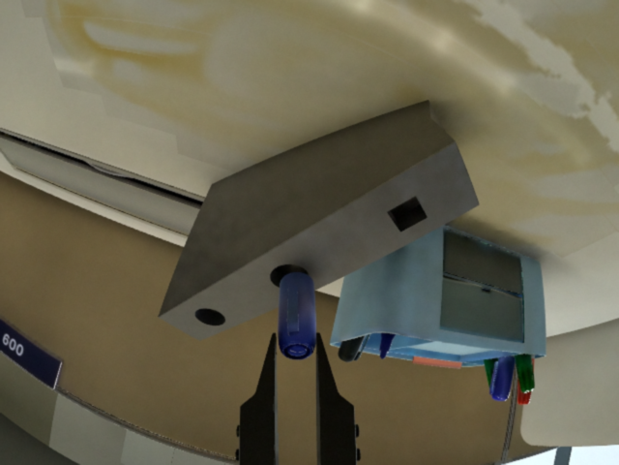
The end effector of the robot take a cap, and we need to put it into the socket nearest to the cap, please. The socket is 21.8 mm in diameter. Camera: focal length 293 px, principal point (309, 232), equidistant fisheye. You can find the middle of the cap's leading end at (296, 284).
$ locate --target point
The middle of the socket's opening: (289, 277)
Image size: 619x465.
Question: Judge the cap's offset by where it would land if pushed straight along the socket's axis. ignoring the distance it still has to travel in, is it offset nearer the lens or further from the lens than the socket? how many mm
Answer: nearer the lens, 2.2 mm
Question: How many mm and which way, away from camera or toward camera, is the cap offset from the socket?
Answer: 2.2 mm toward the camera.
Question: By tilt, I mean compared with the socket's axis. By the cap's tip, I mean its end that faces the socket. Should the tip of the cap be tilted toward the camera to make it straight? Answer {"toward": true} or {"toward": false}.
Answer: {"toward": true}
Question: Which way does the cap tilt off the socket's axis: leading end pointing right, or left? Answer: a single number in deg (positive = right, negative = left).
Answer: -0.3
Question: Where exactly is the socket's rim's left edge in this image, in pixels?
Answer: (269, 277)
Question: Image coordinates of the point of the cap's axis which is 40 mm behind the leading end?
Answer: (297, 344)
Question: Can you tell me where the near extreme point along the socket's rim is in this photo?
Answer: (289, 264)
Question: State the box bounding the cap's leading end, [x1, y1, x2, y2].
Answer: [279, 271, 314, 296]
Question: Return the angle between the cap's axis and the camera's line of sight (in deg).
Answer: 41.3°
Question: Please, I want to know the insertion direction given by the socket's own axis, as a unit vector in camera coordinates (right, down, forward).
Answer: [-0.02, -0.65, 0.76]
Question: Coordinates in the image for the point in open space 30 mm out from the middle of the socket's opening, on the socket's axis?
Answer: (288, 324)
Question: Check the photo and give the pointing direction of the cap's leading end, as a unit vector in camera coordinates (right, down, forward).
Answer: [-0.03, -0.52, 0.86]
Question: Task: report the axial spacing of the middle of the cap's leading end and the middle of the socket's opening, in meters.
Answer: 0.0065 m
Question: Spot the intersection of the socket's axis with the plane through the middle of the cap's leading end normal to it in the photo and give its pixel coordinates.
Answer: (289, 286)
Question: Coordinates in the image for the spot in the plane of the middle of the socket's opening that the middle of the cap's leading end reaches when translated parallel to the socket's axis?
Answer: (297, 275)
